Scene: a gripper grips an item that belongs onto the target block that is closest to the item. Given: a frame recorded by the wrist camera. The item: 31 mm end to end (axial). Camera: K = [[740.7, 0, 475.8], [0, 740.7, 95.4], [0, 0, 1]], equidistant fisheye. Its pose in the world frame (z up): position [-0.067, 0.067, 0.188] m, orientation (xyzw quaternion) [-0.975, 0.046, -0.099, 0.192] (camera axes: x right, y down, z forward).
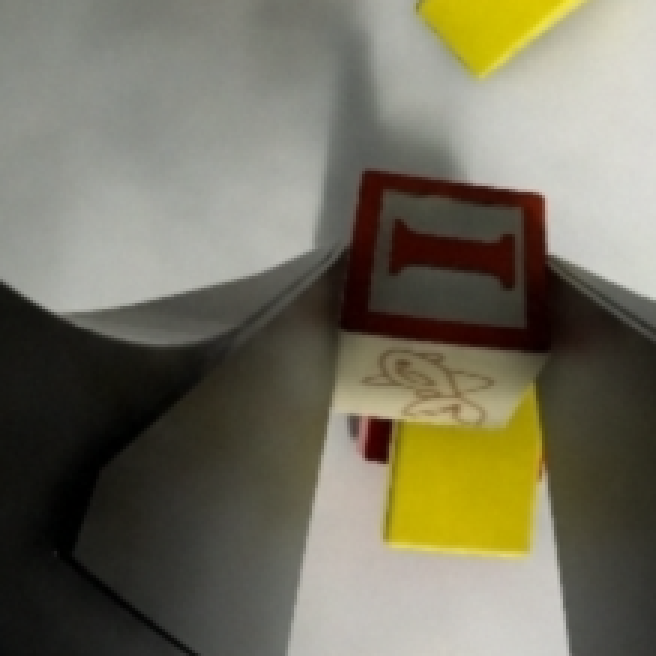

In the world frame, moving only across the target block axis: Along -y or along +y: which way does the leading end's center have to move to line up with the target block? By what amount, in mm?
12.2 mm -y

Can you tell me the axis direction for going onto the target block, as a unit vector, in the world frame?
[0.00, 0.00, -1.00]

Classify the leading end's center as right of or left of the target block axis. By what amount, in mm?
11.4 mm left

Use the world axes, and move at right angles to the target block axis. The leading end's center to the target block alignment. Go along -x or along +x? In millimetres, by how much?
9.9 mm +x

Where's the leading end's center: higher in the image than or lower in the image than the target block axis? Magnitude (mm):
10.8 mm higher

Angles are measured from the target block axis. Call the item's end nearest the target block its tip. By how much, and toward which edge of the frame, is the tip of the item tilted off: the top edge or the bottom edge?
23.0° toward the bottom edge

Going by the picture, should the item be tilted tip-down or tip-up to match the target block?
tip-up
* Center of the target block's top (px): (475, 407)
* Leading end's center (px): (423, 348)
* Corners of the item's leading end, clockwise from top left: (350, 269), (505, 289), (505, 431), (330, 413)
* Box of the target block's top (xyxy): [383, 249, 559, 557]
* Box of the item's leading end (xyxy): [330, 269, 505, 431]
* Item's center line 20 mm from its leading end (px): (440, 293)
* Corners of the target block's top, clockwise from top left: (420, 249), (559, 268), (531, 557), (383, 546)
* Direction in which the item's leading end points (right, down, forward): [-0.19, 0.71, 0.68]
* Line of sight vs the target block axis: 10.1 degrees

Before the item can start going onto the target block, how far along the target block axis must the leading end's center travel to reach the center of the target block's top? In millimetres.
Unclear from nearly end-on: about 3 to 19 mm. A side view would settle it.
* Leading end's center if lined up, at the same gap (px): (485, 408)
